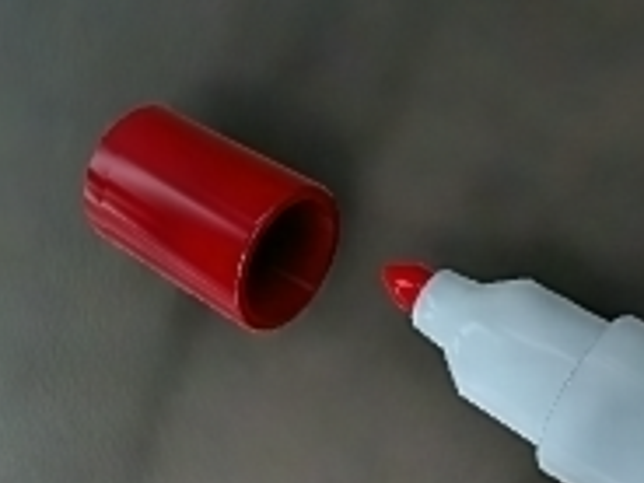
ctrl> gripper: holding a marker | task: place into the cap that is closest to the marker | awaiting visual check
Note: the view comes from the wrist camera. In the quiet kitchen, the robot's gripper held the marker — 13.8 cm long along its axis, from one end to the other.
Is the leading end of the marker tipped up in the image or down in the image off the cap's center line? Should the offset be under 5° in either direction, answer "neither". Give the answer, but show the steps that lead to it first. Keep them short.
Leading end at (388,270)
20 mm back along its center line: (547,368)
If it were straight, that would be at (553,356)
The difference has a component of 13.3 px down in the image
At about 10.66 px/mm, that's 13.3 / 10.66 = 1.2 mm
Its tail end leans asin(1.2 / 20) = 3° that way, so its leading end points up in the image
Answer: neither

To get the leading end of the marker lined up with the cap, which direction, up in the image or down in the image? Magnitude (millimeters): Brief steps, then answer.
Leading end at (388,270), cap at (291,260)
Gap along the axis ≈ 11.4 mm
Pushed straight in, it lands at (308,228)
Its miss has a component of 36.6 px up in the image
Scale that way ≈ 9.65 px/mm
Offset = 36.6 / 9.65 = 3.8 mm
Answer: down, 3.8 mm

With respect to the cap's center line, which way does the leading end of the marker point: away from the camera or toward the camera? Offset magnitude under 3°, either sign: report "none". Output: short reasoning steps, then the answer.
If it were straight, the marker would be seen about 62° from end-on
It's seen about 62° from end-on
Its tail end leans 62 - 62 = 0°
Answer: none

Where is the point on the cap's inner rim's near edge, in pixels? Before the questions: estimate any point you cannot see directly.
(257,244)

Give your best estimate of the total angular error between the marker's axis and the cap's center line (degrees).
4°
